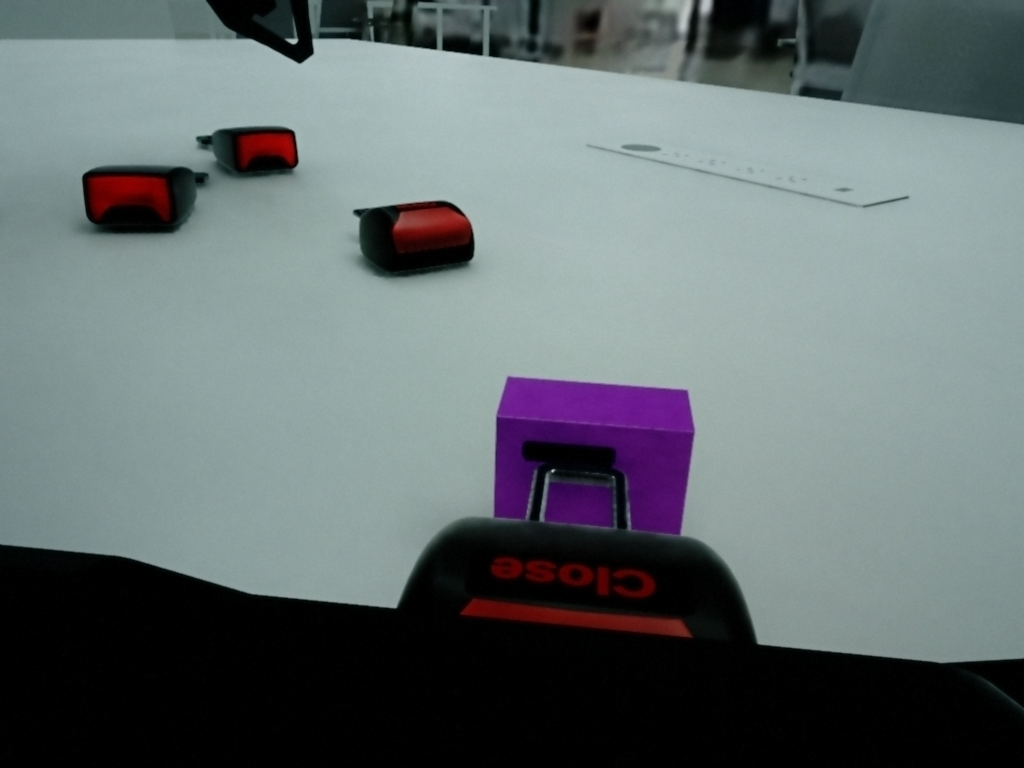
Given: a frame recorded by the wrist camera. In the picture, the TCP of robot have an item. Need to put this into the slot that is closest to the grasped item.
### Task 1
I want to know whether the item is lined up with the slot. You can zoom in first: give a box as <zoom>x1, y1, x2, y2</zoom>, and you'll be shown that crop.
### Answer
<zoom>390, 370, 760, 740</zoom>
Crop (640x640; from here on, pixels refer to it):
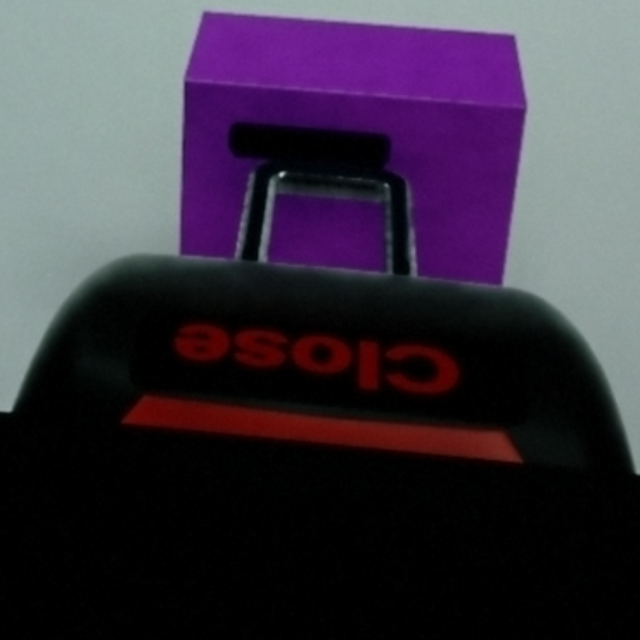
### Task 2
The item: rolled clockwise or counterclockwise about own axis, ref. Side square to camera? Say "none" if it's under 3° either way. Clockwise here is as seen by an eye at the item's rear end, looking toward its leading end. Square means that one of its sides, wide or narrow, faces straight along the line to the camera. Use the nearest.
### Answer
none
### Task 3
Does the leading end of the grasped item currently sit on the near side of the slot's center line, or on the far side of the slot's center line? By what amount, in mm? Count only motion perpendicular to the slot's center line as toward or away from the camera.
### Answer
6.8 mm to the near side
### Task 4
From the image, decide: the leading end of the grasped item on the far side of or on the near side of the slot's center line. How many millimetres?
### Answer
6.8 mm to the near side
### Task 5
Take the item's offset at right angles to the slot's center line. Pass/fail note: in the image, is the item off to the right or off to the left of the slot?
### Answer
Off to the right
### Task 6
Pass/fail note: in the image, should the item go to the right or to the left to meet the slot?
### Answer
To the left
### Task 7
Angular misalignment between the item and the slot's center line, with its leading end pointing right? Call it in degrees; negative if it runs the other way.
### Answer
0
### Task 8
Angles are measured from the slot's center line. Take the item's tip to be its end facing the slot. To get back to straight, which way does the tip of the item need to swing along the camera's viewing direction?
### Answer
Toward the camera
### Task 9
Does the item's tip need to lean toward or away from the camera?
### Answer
It needs to lean toward the camera.
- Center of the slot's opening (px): (309, 145)
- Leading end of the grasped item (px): (330, 172)
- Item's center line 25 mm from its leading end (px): (324, 272)
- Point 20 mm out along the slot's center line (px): (300, 223)
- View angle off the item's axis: 26°
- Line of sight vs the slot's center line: 30°
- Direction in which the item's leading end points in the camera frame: [0.10, -0.35, 0.93]
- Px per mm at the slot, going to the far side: 6.3
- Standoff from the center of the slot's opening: 18.2 mm
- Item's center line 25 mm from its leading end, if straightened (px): (321, 287)
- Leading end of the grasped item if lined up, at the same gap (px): (301, 215)
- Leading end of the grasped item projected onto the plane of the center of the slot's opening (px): (335, 104)
